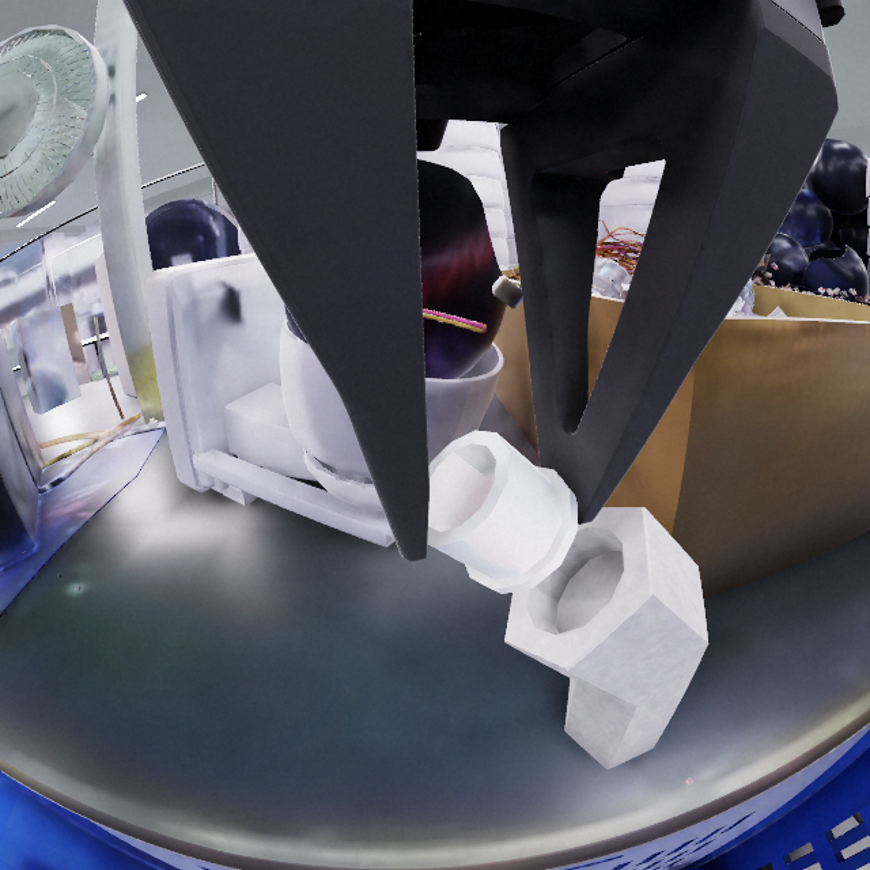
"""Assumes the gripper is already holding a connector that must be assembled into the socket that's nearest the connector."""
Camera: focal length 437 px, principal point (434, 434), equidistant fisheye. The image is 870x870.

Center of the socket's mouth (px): (572, 578)
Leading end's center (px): (520, 530)
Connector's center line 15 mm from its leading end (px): (465, 492)
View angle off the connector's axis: 44°
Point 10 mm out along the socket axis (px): (541, 554)
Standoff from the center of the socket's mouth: 1.8 cm
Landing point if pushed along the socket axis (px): (580, 577)
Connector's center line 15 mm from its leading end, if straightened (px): (459, 481)
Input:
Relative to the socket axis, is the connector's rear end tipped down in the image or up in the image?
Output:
Down
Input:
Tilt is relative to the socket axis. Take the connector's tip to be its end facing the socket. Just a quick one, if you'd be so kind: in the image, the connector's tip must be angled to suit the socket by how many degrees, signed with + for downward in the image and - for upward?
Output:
+3°
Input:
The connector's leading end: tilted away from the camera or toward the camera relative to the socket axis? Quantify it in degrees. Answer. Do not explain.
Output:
Away, 15°
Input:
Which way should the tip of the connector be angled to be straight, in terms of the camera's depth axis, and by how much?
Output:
Toward the camera, 15°
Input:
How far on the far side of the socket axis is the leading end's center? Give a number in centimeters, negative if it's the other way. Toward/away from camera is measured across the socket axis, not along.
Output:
-0.2
